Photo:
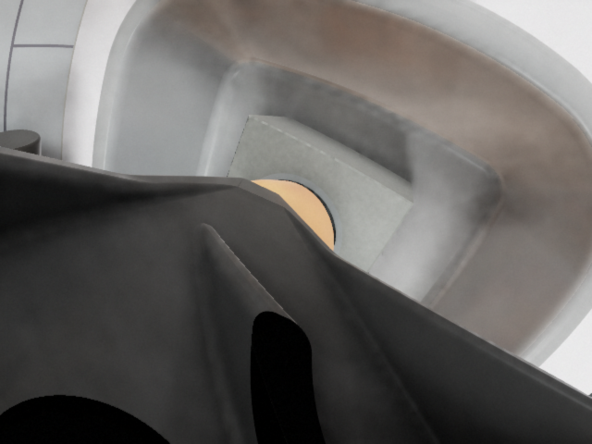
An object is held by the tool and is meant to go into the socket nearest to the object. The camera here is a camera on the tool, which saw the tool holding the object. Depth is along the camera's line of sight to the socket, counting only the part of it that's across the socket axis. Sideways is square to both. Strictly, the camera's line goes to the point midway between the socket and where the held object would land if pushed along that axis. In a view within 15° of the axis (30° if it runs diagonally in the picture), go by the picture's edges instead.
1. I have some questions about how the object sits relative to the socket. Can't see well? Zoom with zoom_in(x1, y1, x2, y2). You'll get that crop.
zoom_in(190, 110, 420, 340)
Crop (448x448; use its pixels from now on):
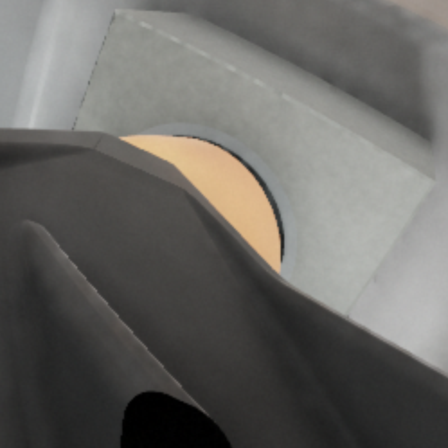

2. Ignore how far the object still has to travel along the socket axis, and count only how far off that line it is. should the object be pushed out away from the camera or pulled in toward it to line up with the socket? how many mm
pushed out away from the camera, 4.3 mm

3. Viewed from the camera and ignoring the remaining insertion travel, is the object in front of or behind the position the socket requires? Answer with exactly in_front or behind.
in_front
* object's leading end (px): (178, 247)
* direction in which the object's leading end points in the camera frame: [0.43, -0.11, 0.89]
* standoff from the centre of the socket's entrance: 12.6 mm
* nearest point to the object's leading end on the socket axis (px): (159, 256)
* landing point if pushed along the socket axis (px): (206, 223)
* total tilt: 12 degrees
